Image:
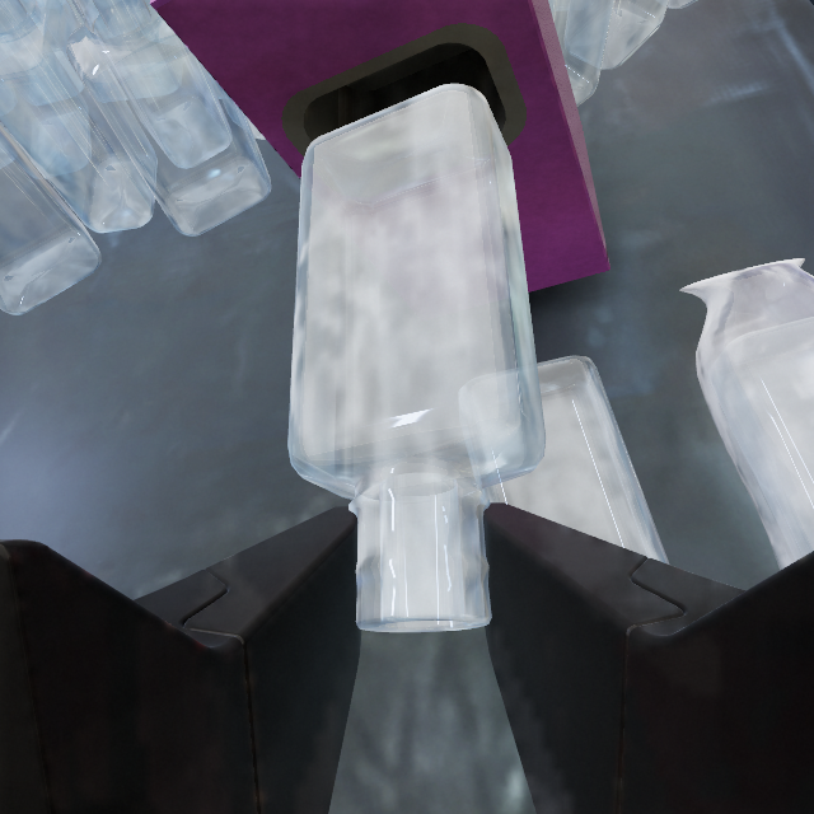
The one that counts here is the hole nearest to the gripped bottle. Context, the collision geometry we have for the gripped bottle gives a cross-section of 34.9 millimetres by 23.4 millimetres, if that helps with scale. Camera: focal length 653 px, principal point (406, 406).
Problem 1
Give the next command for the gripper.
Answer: Move the gripped bottle 3.0 mm away from the camera. Then push it straight in.
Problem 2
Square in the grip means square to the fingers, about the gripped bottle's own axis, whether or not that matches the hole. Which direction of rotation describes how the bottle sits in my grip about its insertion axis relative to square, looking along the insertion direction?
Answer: Counterclockwise
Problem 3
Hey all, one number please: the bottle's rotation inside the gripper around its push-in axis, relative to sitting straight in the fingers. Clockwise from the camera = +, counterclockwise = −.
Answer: -25°
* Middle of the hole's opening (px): (404, 122)
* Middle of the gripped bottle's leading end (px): (406, 152)
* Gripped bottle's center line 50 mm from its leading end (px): (415, 405)
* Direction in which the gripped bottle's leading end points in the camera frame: [-0.03, -0.91, 0.41]
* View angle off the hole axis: 43°
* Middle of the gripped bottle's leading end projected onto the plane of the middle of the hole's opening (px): (404, 109)
